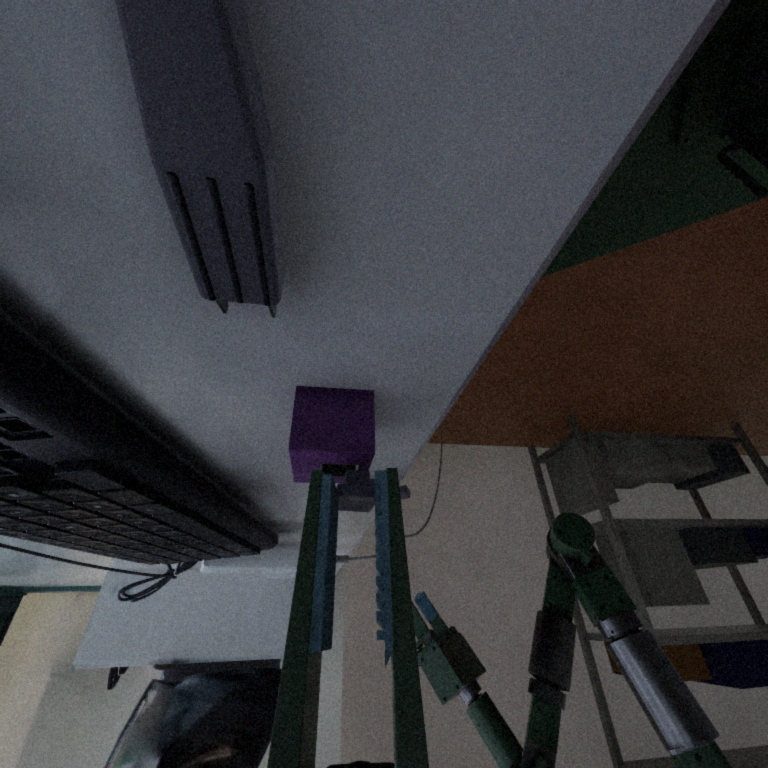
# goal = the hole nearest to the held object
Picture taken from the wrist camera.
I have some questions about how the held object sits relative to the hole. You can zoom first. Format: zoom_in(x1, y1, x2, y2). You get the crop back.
zoom_in(290, 410, 420, 540)
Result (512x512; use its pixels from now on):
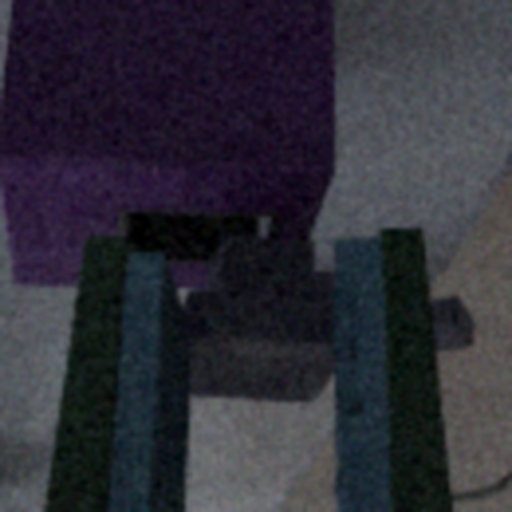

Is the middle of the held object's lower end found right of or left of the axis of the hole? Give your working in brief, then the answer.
Leading end at (260, 257), hole at (196, 239)
Gap along the axis ≈ 1.8 mm
Pushed straight in, it lands at (260, 238)
Its miss has a component of 63.9 px right
Scale that way ≈ 10.17 px/mm
Offset = 63.9 / 10.17 = 6.3 mm
=> right

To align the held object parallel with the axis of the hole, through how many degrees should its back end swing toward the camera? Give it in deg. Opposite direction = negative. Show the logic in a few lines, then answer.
If it were straight, the held object would be seen about 72° from end-on
It's seen about 65° from end-on
Its back end leans 72 - 65 = 7° toward the camera, so its leading end points away from the camera
=> -7

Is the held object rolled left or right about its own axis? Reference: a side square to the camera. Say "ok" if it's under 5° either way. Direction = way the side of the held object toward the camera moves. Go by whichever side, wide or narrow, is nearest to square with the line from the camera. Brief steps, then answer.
Across its leading end, its midline runs from (216, 253) to (304, 260)
Square to the camera, that would run from (215, 256) to (305, 257)
So it's rolled about 11° right
=> right

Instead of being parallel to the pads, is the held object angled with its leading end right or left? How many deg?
0°

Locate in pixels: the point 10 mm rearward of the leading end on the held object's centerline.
(258, 357)

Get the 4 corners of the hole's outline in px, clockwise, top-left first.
(128, 212), (272, 216), (258, 262), (126, 259)

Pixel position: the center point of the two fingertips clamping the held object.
(263, 294)

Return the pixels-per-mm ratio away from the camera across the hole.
3.4

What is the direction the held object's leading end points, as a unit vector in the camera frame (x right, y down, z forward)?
[-0.03, -0.78, 0.63]

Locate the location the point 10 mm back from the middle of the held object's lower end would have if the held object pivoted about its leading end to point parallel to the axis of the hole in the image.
(259, 360)
